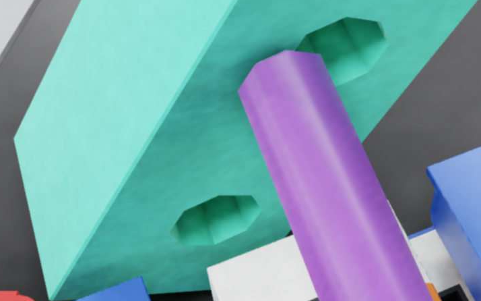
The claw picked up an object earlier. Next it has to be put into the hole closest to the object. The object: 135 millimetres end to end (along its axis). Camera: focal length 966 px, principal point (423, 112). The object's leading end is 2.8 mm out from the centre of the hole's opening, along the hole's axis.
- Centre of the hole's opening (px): (338, 54)
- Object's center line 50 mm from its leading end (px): (371, 287)
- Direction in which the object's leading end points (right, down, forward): [-0.39, -0.77, 0.51]
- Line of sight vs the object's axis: 54 degrees
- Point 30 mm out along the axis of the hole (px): (391, 168)
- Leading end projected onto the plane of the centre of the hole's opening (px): (277, 66)
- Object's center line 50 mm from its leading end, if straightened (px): (369, 288)
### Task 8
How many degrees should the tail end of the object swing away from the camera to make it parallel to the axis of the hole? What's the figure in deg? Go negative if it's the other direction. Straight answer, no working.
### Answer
0
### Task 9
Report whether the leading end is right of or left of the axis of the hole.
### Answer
Left
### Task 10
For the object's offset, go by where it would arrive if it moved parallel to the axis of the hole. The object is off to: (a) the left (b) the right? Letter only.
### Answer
a
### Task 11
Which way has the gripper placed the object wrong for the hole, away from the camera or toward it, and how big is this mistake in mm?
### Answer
Toward the camera, 4.7 mm.
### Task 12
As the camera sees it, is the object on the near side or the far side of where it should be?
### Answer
the near side
